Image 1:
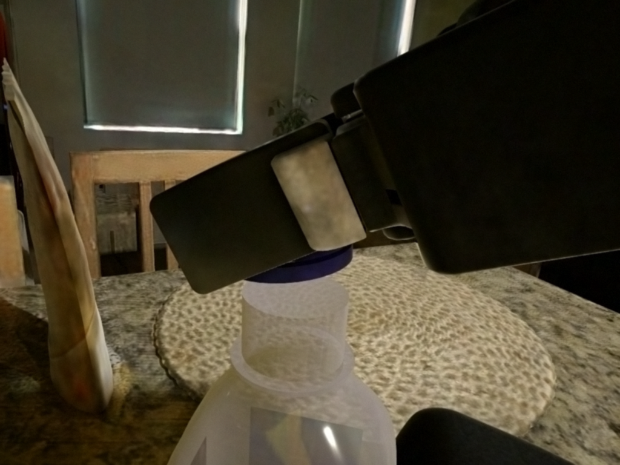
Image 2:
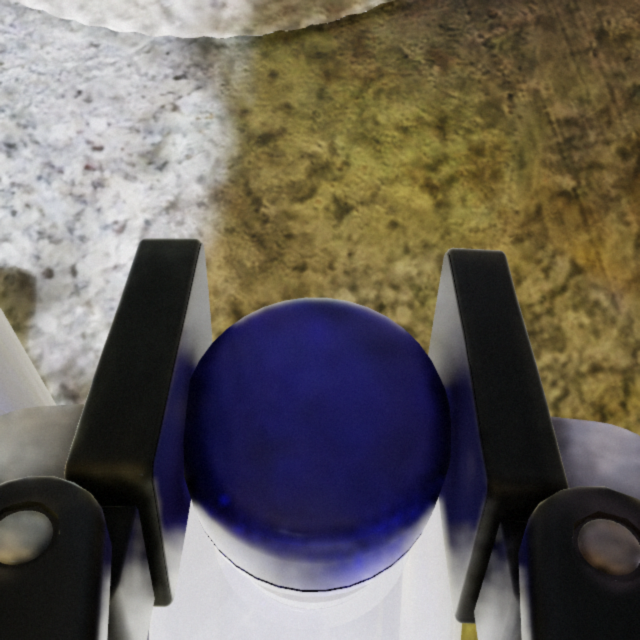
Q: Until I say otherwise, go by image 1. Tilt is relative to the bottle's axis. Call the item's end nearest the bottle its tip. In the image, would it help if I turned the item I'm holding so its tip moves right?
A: No
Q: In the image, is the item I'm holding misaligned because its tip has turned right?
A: Yes
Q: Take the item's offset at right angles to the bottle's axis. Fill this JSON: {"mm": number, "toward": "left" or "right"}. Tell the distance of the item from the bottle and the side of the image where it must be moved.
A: {"mm": 2.5, "toward": "right"}
